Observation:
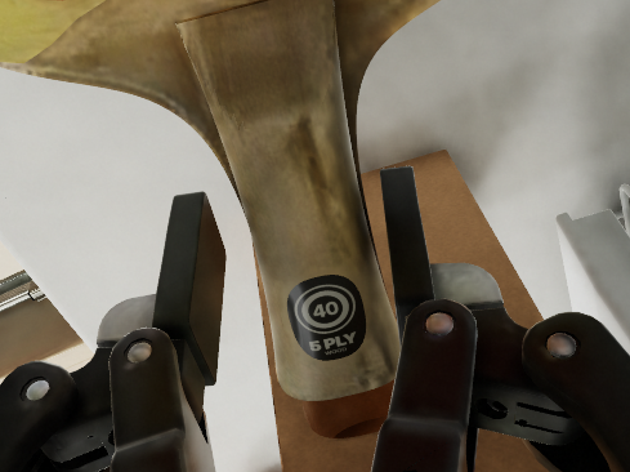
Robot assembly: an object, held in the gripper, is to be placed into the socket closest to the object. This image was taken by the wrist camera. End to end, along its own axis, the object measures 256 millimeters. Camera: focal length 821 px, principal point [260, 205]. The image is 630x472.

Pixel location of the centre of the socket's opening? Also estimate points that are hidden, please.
[366, 392]
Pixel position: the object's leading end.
[340, 360]
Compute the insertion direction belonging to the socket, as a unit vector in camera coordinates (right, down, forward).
[0.28, 0.80, 0.53]
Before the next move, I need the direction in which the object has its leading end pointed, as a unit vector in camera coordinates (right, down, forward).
[0.20, 0.77, 0.60]
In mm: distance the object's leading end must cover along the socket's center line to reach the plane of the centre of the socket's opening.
13.4 mm
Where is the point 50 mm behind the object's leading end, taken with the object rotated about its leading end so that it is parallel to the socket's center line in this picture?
[289, 204]
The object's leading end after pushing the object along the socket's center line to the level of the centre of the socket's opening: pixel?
[352, 396]
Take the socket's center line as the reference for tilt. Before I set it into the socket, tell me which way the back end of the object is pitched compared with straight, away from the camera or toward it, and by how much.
Toward the camera by 5°
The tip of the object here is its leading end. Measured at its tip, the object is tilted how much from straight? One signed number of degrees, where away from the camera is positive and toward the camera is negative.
+5°
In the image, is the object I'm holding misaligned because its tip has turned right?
No
